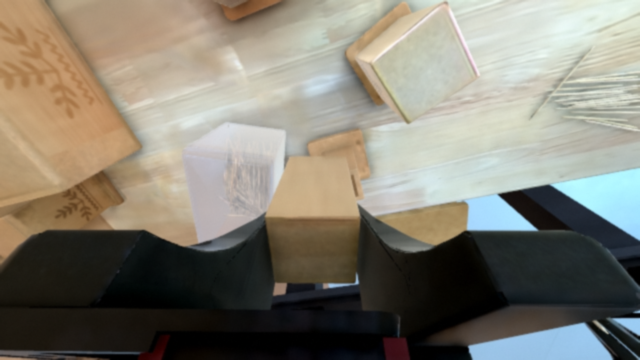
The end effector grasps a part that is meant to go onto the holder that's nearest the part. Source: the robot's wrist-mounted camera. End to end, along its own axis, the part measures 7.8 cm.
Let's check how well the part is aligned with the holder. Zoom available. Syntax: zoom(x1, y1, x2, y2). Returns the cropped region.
zoom(180, 90, 390, 300)
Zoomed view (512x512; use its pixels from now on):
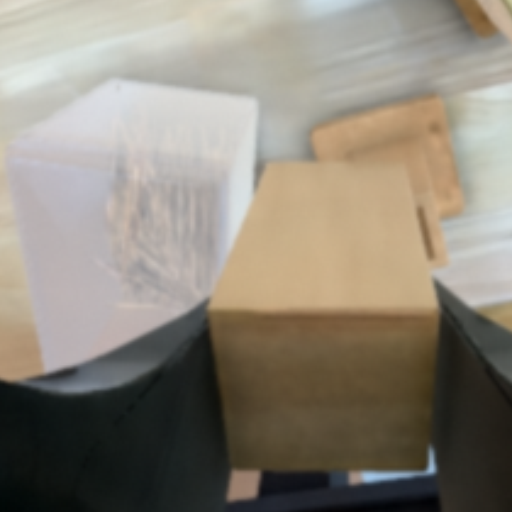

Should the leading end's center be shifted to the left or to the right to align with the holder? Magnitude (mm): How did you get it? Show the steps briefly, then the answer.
Leading end at (336, 223), holder at (397, 240)
Gap along the axis ≈ 7.7 mm
Pushed straight on, it lands at (337, 212)
Its miss has a component of 58.5 px to the left
Scale that way ≈ 2.96 px/mm
Offset = 58.5 / 2.96 = 19.8 mm
Final answer: Right, 19.8 mm

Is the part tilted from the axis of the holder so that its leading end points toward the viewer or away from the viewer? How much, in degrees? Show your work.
Leading end at (336, 223)
50 mm back along its center line: (331, 315)
If it were straight, that would be at (330, 329)
The difference has a component of 13.8 px toward the viewer
At about 3.18 px/mm, that's 13.8 / 3.18 = 4.3 mm
Its back end leans asin(4.3 / 50) = 5° that way, so its leading end points away from the viewer
Final answer: Away, 5°

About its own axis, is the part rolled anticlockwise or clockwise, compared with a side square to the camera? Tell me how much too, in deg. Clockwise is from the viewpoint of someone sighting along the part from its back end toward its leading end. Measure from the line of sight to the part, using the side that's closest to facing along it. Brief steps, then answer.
Across its leading end, its midline runs from (271, 224) to (402, 223)
Square to the camera, that would run from (271, 220) to (402, 227)
So it's rolled about 4° anticlockwise
Final answer: Anticlockwise, 4°

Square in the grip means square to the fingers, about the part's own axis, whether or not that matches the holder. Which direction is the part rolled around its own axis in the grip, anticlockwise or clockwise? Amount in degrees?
Anticlockwise, 1°

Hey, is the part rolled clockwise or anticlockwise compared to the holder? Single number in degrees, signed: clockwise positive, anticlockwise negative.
15

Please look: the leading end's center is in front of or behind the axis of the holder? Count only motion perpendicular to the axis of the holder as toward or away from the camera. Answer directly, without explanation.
In front

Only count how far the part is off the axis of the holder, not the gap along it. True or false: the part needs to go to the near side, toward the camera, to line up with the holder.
False
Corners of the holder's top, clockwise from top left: (339, 213), (433, 191), (451, 267), (363, 285)
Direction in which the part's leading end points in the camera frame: [0.02, -0.43, 0.90]
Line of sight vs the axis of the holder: 33°
